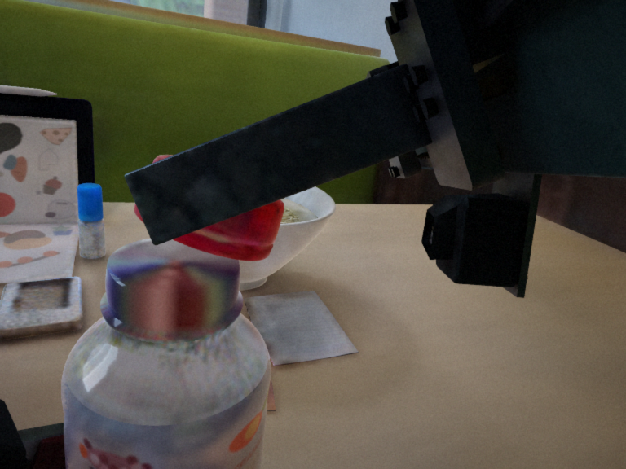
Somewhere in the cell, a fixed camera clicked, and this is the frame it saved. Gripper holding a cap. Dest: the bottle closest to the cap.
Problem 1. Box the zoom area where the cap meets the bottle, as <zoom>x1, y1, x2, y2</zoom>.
<zoom>0, 70, 330, 400</zoom>
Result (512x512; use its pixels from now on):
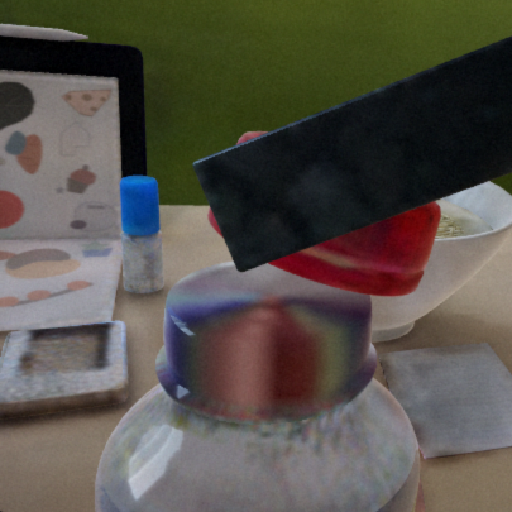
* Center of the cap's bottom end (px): [316, 250]
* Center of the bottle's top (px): [273, 296]
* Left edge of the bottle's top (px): [165, 293]
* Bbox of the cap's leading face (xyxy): [206, 208, 416, 297]
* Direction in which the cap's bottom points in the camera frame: [-0.38, 0.91, 0.16]
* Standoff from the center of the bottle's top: 6 mm
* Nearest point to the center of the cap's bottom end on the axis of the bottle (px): [274, 264]
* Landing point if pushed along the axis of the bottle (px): [315, 280]

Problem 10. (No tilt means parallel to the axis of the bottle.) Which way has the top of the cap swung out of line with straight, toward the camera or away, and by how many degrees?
Away from the camera, 7°

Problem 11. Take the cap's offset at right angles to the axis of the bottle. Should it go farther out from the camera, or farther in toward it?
Farther in toward the camera, 7 mm.

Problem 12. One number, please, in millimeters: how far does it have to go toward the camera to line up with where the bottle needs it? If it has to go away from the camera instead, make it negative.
+7 mm

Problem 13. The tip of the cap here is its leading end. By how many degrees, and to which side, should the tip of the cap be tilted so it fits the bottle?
17° to the right

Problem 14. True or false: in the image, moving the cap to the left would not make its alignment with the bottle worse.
True

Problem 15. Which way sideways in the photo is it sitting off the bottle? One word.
right
